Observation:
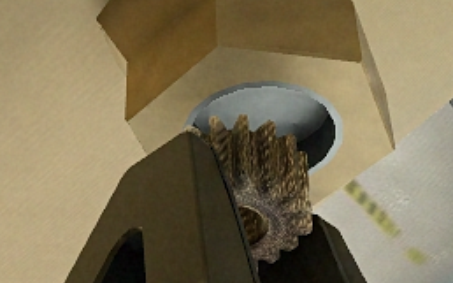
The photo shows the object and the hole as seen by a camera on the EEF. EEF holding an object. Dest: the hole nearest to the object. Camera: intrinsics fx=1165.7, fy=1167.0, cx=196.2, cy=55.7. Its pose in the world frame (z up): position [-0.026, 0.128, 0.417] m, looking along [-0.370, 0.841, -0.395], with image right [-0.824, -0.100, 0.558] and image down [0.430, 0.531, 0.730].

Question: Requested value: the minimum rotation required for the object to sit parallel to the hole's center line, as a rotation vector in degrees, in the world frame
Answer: [-4, -1, 3]

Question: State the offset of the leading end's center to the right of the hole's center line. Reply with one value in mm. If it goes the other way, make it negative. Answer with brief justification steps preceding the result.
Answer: Leading end at (233, 168), hole at (262, 136)
Gap along the axis ≈ 8.6 mm
Pushed straight in, it lands at (231, 122)
Its miss has a component of 30.4 px to the left
Scale that way ≈ 6.79 px/mm
Offset = 30.4 / 6.79 = 4.5 mm
=> -4.5

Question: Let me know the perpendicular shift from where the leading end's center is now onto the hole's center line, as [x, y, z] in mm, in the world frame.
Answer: [-3.8, 2.6, 3.3]

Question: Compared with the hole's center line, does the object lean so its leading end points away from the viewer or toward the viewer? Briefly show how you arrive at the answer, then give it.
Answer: If it were straight, the object would be seen about 51° from end-on
It's seen about 46° from end-on
Its rear end leans 51 - 46 = 5° toward the viewer, so its leading end points away from the viewer
=> away

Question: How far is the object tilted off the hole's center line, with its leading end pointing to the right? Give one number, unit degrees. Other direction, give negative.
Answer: 1

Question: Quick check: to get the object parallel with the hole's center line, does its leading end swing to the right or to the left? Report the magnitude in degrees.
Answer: left, 1°

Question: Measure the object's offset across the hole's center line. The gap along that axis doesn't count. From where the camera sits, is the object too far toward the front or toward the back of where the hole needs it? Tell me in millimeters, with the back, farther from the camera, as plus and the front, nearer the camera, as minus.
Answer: -3.5 mm

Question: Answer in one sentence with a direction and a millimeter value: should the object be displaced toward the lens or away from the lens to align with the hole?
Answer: It should be displaced 3.5 mm away from the lens.

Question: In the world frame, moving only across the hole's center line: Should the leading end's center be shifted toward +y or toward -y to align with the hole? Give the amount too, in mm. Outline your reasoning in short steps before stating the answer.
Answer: Move to the right ≈ 4.5 mm, along [-0.83, -0.16, 0.53]
Move away from the viewer ≈ 3.5 mm, along [-0.02, 0.96, 0.27]
y: 4.5 × -0.16 + 3.5 × 0.96 = 2.6 mm
=> +y, 2.6 mm

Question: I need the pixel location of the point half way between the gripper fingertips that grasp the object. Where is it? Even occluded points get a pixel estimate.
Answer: (231, 199)

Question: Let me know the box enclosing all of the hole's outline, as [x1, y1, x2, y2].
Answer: [189, 86, 335, 182]

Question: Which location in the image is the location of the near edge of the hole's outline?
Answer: (260, 86)

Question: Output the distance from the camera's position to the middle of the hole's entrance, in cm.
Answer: 17.4 cm

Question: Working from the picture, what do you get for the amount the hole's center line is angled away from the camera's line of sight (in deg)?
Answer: 49°

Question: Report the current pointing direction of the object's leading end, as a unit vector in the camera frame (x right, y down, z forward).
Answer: [0.00, -0.64, 0.76]

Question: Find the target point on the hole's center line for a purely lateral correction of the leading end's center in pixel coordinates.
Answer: (265, 182)

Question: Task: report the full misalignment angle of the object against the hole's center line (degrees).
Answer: 5°
